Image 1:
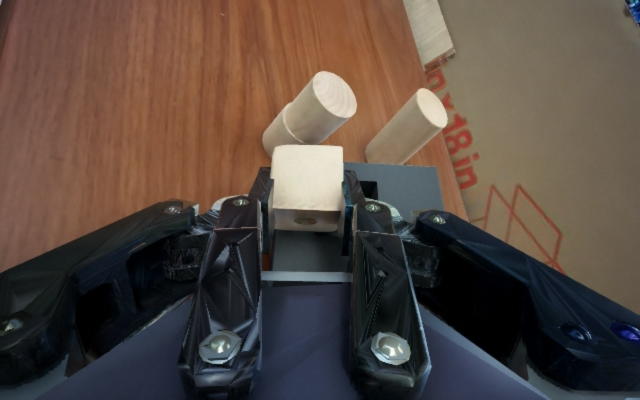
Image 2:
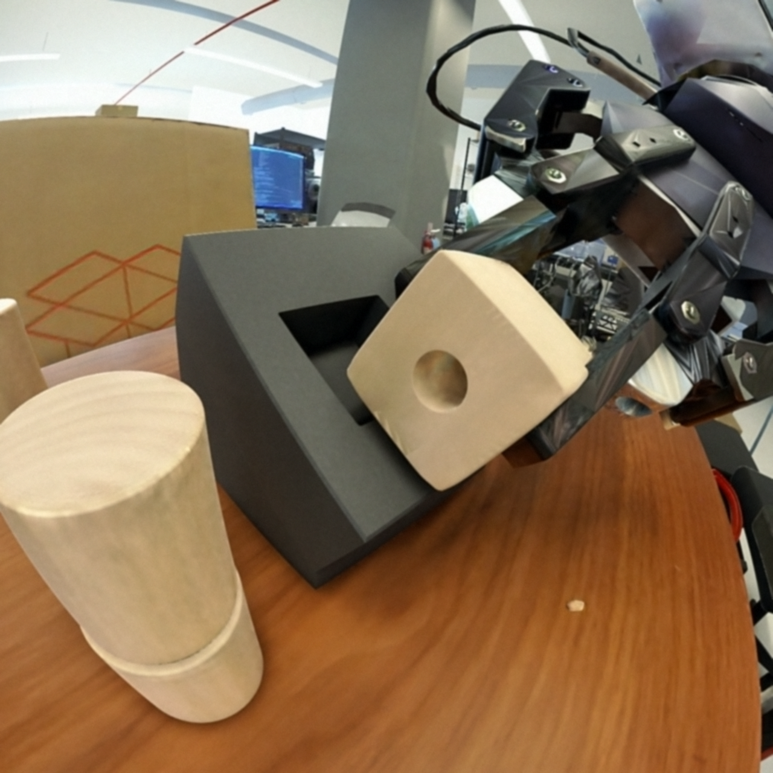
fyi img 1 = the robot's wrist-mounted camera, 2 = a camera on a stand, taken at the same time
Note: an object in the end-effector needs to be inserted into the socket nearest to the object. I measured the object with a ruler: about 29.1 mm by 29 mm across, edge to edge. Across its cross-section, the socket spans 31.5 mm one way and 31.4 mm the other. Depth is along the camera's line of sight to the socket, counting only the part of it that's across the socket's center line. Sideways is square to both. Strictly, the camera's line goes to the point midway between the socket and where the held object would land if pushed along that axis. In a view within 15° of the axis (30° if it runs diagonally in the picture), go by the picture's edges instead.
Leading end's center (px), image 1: [305, 202]
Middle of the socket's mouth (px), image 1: [347, 207]
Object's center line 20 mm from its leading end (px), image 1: [306, 185]
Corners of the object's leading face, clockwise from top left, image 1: [277, 173], [336, 176], [335, 232], [273, 230]
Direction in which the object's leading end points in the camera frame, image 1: [-0.06, 0.36, 0.93]
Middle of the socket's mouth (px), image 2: [368, 349]
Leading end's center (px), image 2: [429, 413]
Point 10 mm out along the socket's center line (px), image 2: [388, 318]
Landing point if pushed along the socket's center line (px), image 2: [422, 420]
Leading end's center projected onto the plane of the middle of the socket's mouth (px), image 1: [305, 204]
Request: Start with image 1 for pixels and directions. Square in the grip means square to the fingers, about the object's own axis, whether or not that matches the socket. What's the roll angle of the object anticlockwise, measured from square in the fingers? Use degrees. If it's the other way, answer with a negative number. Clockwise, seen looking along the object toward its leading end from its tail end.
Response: -0.6
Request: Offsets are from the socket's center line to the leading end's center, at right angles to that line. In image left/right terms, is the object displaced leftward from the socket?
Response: Yes
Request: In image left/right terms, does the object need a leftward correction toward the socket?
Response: No
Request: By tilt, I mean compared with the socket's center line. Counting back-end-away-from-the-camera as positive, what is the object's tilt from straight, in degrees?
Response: -7.1 degrees
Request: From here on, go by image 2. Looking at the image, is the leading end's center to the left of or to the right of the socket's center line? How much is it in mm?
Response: 19.0 mm right
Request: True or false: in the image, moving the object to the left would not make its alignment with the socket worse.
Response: True
